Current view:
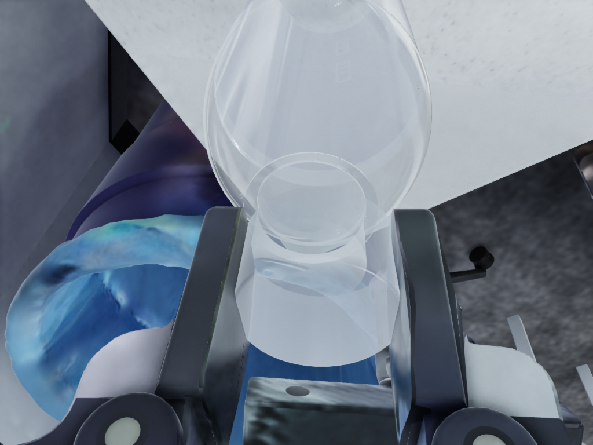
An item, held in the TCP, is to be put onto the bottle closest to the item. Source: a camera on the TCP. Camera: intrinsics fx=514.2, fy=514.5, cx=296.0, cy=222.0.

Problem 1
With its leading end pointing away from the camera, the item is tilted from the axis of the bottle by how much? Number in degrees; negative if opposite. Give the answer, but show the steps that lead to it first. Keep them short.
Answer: If it were straight, the item would be seen about 41° from end-on
It's seen about 44° from end-on
Its tail end leans 44 - 41 = 3° away from the camera, so its leading end points toward the camera
Answer: -3
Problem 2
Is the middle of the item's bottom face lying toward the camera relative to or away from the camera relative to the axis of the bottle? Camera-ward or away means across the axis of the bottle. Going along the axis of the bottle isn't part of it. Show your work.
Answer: Leading end at (320, 246), bottle at (310, 215)
Gap along the axis ≈ 23.4 mm
Pushed straight on, it lands at (322, 180)
Its miss has a component of 35.6 px toward the camera
Scale that way ≈ 3.43 px/mm
Offset = 35.6 / 3.43 = 10.4 mm
Answer: toward
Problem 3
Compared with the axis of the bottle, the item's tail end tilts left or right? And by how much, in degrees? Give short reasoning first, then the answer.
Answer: Leading end at (320, 246)
10 mm back along its center line: (318, 285)
If it were straight, that would be at (318, 283)
The difference has a component of 0.0 px right
At about 5.55 px/mm, that's 0.0 / 5.55 = 0.0 mm
Its tail end leans asin(0.0 / 10) = 0° that way
Answer: 0 deg
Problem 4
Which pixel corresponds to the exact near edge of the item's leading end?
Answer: (323, 186)
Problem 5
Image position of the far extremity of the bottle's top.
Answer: (308, 264)
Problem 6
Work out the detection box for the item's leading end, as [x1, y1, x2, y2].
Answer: [244, 186, 396, 296]
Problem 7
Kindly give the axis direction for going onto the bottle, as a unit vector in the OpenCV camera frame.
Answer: [0.06, -0.62, 0.78]
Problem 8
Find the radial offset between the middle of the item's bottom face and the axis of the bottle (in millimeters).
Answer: 10.7 mm
